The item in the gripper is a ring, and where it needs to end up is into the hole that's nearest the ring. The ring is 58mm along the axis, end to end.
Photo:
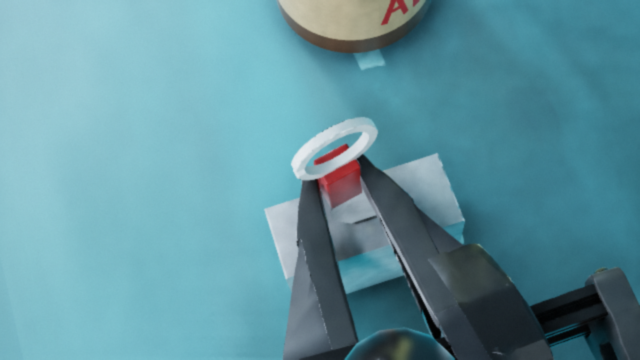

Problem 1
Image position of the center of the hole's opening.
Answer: (367, 204)

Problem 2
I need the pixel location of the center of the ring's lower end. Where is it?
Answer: (341, 189)

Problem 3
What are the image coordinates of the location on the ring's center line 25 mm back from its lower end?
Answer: (337, 166)

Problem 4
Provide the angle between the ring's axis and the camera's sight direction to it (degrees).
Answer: 18.9

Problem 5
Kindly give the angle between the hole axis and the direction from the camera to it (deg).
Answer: 19.2

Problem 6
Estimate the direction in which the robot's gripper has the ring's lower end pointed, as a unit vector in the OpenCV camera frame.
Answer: [0.07, 0.33, 0.94]

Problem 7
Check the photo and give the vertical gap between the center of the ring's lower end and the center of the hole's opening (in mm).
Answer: 2.8

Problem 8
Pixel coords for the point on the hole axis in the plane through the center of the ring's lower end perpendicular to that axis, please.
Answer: (367, 202)

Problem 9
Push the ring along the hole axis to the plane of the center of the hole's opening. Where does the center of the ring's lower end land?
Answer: (341, 191)

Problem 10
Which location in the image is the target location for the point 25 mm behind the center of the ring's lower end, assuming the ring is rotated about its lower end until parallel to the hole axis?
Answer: (337, 165)

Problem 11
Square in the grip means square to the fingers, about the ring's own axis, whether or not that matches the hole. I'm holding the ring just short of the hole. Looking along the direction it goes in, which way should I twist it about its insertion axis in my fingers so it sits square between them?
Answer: Clockwise

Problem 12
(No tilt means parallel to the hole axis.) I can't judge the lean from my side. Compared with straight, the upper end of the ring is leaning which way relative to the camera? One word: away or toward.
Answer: toward

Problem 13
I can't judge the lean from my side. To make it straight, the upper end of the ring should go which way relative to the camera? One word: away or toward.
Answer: away

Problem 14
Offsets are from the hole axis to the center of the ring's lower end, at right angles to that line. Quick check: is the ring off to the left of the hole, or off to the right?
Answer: It's off to the left.

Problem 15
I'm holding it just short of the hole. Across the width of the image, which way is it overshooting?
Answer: To the left.

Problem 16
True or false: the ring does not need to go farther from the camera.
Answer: True

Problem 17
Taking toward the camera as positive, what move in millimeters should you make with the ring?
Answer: 6.3 mm
